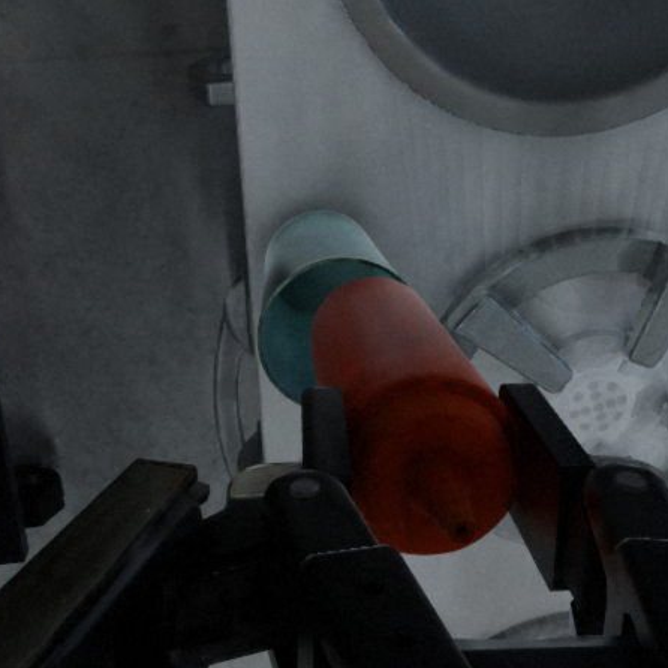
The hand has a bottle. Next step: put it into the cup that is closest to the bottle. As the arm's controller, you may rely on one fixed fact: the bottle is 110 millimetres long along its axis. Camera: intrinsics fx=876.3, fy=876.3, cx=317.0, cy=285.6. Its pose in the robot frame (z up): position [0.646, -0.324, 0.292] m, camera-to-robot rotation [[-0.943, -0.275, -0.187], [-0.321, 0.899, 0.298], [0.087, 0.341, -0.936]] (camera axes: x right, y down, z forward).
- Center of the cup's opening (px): (341, 338)
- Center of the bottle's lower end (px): (371, 336)
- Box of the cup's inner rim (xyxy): [261, 262, 421, 409]
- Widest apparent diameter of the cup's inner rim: 160 px
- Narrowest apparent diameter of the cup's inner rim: 146 px
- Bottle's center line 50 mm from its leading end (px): (400, 401)
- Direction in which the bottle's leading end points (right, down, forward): [-0.06, -0.23, 0.97]
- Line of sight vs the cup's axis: 24.3°
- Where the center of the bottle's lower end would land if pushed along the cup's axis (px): (369, 328)
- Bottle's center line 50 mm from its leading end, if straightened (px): (404, 426)

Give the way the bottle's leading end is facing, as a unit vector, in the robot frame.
[-0.06, 0.11, -0.99]

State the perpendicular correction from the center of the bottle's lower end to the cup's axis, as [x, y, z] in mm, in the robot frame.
[6.4, 5.1, 0.0]

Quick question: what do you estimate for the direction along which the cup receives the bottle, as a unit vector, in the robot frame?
[0.00, 0.00, -1.00]

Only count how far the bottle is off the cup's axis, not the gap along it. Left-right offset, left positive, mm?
-8.2 mm

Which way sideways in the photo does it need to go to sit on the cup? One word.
left

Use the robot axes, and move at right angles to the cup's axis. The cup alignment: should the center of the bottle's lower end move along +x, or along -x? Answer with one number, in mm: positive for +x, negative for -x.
6.4

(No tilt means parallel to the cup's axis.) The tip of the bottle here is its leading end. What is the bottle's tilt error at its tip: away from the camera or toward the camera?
The tip is off by 7.0° away from the camera.

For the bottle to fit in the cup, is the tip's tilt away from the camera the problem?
Yes
